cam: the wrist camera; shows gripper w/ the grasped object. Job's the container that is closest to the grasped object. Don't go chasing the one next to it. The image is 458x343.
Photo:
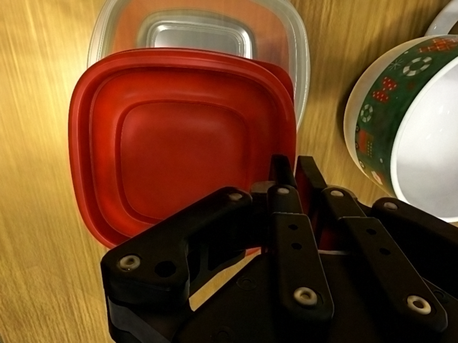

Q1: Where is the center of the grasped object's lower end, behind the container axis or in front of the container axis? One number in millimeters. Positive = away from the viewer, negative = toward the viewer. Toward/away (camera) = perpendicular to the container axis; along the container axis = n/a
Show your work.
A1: Leading end at [188, 159], container at [206, 98]
Gap along the axis ≈ 10.3 mm
Pushed straight on, it lands at [187, 152]
Its miss has a component of 46.2 px away from the viewer
Scale that way ≈ 1.77 px/mm
Offset = 46.2 / 1.77 = 26.1 mm
Answer: +26.1

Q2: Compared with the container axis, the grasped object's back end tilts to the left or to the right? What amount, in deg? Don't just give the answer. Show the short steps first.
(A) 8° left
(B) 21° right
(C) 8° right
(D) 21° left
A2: Leading end at [188, 159]
10 mm back along its center line: [186, 166]
If it were straight, that would be at [189, 167]
The difference has a component of 2.8 px to the left
At about 1.98 px/mm, that's 2.8 / 1.98 = 1.4 mm
Its back end leans asin(1.4 / 10) = 8° that way, so its leading end points to the right
Answer: A

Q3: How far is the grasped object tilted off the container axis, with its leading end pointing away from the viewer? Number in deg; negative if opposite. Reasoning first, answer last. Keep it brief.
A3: Leading end at [188, 159]
10 mm back along its center line: [186, 166]
If it were straight, that would be at [189, 167]
The difference has a component of 1.7 px toward the viewer
At about 1.81 px/mm, that's 1.7 / 1.81 = 0.9 mm
Its back end leans asin(0.9 / 10) = 5° that way, so its leading end points away from the viewer
Answer: +5
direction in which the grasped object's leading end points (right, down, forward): [-0.02, -0.37, 0.93]
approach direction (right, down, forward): [-0.18, -0.41, 0.89]
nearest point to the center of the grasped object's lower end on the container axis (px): [209, 102]
